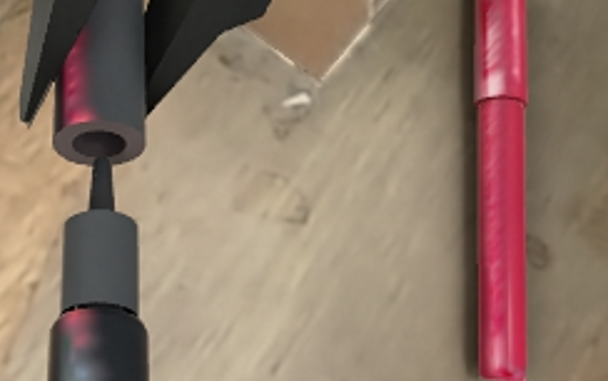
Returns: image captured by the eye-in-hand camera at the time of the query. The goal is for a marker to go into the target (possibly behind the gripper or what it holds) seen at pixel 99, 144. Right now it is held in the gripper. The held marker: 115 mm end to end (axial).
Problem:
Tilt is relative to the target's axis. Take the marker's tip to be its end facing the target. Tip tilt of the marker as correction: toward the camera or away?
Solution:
As correction, the tip should be tilted 3° toward the camera.
